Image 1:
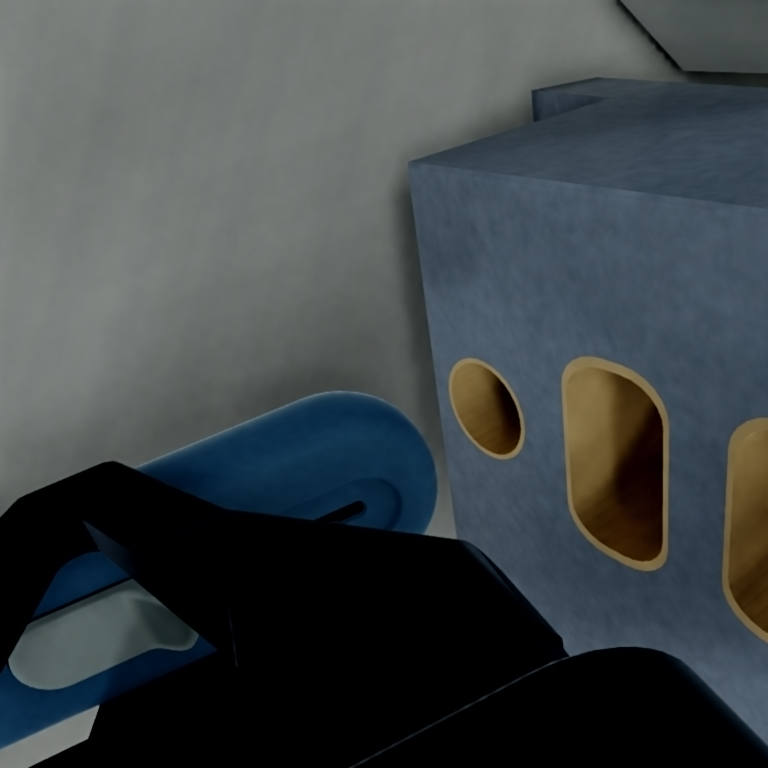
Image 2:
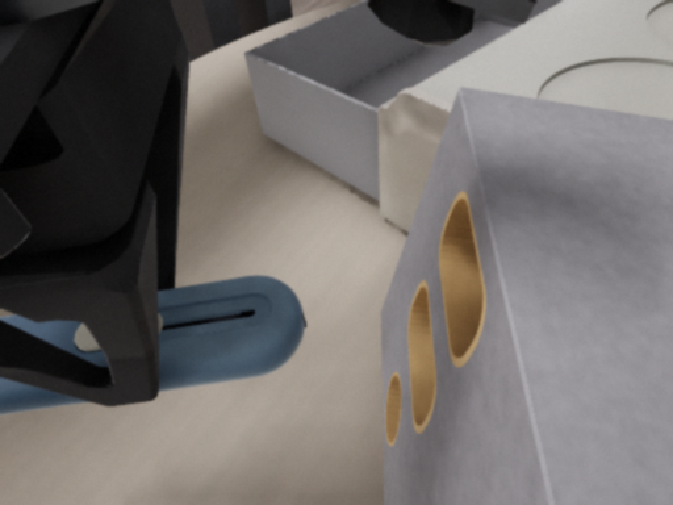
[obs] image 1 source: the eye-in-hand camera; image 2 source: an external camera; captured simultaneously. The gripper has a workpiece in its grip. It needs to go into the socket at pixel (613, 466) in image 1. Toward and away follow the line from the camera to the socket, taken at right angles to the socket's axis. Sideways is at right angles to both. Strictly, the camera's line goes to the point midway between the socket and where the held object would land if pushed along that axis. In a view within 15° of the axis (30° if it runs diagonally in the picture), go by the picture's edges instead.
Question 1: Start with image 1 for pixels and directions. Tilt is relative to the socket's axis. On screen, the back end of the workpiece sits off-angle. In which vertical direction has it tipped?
Up
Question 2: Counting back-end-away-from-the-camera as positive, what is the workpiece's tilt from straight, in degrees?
18 degrees
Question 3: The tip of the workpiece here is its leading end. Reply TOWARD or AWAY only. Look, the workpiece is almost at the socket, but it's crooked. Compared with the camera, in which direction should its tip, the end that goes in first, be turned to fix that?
AWAY
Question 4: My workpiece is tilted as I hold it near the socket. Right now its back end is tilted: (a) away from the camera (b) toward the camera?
a
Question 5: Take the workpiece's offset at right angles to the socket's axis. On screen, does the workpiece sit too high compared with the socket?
Yes
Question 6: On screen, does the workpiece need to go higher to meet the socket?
No
